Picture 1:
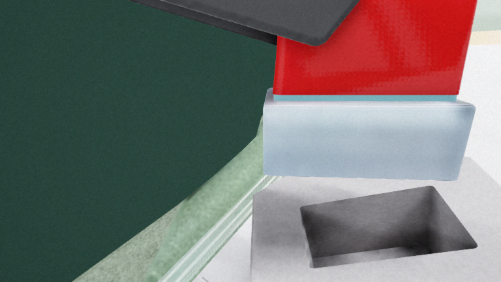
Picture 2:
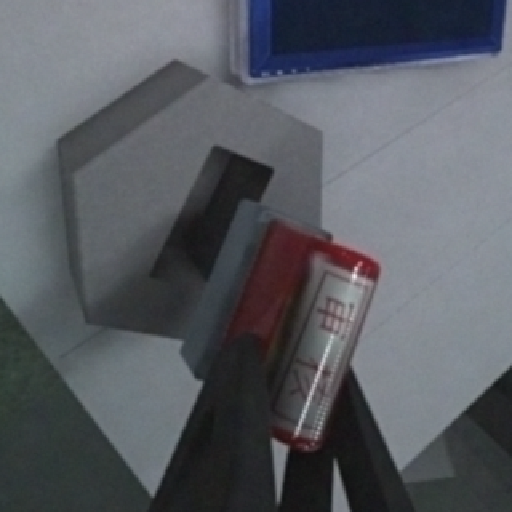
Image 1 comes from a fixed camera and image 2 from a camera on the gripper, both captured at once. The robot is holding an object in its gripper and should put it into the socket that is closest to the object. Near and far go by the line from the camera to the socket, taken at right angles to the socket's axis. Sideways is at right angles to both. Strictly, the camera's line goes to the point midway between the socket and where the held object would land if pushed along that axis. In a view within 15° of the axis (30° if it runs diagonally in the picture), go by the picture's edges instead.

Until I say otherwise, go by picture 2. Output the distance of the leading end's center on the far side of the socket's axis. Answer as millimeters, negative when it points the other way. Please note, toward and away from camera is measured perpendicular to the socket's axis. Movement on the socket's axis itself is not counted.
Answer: 4.6

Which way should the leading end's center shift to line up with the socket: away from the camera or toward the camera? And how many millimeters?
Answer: Toward, 4.6 mm

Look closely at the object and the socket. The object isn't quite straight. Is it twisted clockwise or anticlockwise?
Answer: clockwise

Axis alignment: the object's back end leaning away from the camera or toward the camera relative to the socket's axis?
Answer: Toward

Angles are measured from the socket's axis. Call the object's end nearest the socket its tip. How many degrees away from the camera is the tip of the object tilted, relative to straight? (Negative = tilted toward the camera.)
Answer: 17°

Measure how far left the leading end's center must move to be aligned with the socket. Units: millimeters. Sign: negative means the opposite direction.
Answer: -5.4

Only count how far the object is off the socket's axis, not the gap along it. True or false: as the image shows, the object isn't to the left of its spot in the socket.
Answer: False

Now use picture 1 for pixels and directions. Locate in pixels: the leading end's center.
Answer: (347, 159)

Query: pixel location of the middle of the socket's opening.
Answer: (375, 223)

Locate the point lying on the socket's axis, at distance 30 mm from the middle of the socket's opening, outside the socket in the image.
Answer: (371, 150)

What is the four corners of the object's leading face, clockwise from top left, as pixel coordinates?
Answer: (267, 142), (414, 145), (460, 181), (263, 176)

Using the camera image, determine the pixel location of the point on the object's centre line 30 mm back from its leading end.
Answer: (359, 43)

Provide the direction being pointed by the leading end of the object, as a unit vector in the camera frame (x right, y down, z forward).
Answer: [0.02, 0.94, 0.34]

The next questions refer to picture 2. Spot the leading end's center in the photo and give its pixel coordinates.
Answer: (247, 286)

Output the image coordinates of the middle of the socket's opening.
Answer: (214, 220)

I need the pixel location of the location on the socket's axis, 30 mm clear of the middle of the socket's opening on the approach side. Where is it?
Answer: (252, 263)

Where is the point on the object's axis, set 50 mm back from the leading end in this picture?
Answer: (325, 343)

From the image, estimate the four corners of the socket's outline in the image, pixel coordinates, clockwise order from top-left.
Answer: (213, 143), (275, 169), (214, 293), (147, 277)

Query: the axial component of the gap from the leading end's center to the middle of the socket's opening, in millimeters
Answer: 30.1 mm

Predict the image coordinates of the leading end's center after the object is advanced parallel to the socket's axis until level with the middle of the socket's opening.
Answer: (209, 240)

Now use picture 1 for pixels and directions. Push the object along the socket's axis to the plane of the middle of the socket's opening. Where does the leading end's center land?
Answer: (355, 231)

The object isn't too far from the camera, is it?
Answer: No, it isn't.

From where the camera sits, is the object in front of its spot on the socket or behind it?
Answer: in front
